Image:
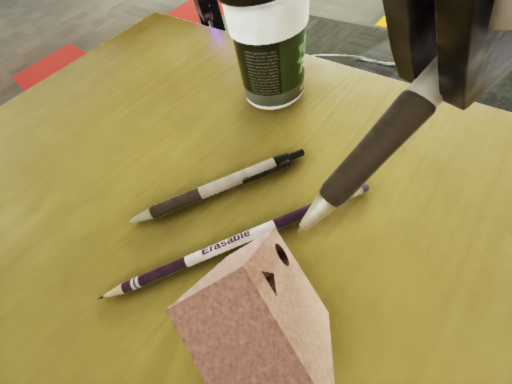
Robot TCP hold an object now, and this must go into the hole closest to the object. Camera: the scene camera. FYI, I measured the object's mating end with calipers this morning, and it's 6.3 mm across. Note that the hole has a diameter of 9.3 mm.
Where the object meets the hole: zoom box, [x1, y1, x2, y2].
[220, 140, 370, 290]
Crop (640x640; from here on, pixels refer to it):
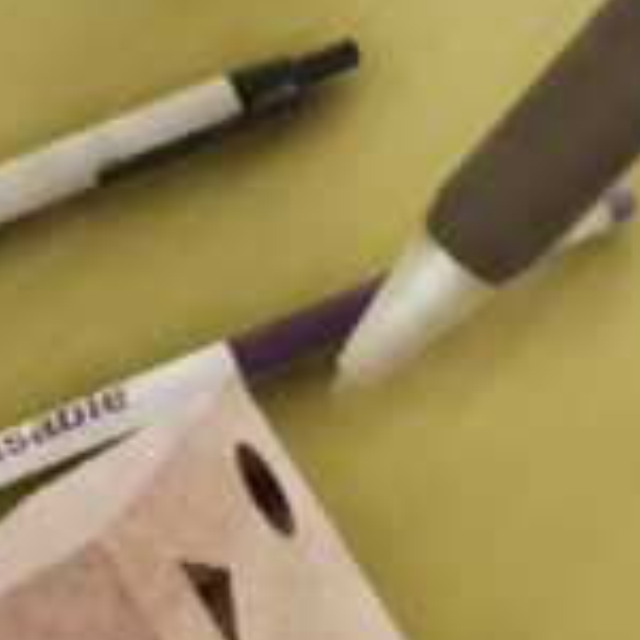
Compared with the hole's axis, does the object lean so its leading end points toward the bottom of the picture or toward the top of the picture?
Down
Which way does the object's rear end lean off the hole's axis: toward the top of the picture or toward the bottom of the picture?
Up
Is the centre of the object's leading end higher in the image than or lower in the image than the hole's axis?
Higher
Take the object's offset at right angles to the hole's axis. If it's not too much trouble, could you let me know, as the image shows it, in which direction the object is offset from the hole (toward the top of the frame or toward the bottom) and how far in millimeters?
Toward the top of the frame, 4.2 mm
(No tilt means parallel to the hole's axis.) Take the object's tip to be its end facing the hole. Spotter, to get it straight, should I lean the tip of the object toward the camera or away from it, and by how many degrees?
Toward the camera, 19°
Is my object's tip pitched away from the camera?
Yes.
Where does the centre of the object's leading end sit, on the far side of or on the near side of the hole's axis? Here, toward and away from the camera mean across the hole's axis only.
Far side
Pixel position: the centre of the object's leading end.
[333, 394]
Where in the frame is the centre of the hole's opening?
[265, 488]
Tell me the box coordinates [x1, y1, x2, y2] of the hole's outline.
[235, 441, 294, 538]
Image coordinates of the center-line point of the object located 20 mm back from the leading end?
[476, 236]
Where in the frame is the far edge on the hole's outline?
[277, 480]
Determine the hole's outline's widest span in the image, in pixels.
109
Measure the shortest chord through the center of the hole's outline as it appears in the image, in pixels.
31
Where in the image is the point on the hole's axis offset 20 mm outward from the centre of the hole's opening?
[465, 377]
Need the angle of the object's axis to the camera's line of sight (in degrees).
61
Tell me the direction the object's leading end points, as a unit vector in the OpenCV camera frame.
[-0.50, 0.73, 0.46]
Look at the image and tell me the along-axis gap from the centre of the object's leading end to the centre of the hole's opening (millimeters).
8.8
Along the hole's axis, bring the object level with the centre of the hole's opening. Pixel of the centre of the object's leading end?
[253, 440]
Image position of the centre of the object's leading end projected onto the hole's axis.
[350, 441]
